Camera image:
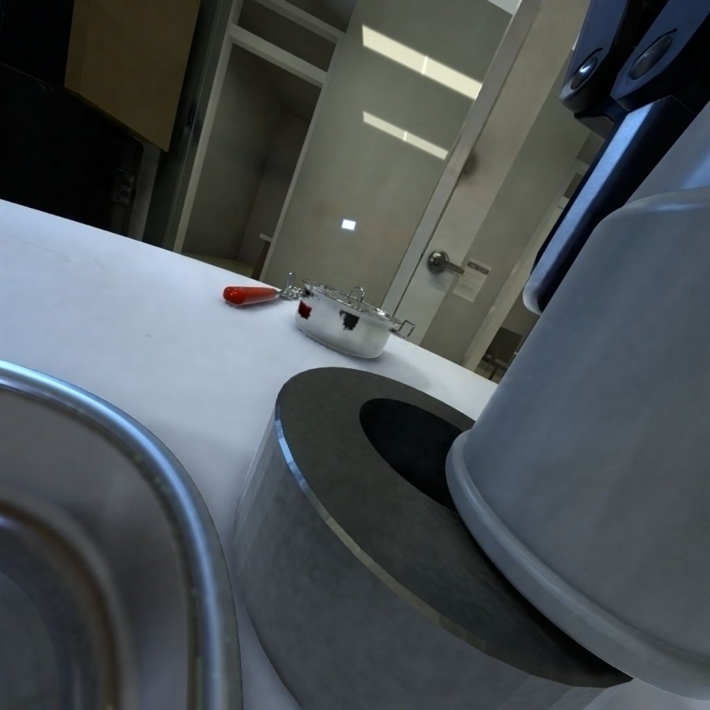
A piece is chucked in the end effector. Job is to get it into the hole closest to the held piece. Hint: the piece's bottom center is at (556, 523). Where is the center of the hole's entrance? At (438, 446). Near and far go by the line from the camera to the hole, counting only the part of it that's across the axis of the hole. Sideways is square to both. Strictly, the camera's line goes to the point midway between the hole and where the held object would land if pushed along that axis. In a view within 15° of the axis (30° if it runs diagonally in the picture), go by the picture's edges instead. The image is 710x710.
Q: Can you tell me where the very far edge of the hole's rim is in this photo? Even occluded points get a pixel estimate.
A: (462, 431)
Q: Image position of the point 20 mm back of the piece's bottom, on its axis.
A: (619, 444)
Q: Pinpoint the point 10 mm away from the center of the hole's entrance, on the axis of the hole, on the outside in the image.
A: (456, 416)
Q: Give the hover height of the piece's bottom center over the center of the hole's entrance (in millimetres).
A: 4.7
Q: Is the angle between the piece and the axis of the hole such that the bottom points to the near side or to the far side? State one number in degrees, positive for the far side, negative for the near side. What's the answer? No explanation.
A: 9
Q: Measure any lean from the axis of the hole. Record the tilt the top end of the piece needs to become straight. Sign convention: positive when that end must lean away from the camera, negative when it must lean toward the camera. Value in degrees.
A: 9°
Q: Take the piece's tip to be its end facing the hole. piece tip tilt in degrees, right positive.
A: 2
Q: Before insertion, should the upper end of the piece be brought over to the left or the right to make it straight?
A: right
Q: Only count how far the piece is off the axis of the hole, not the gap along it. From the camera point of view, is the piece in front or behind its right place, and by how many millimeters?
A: In front, 5.9 mm
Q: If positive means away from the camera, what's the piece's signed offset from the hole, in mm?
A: -5.9 mm
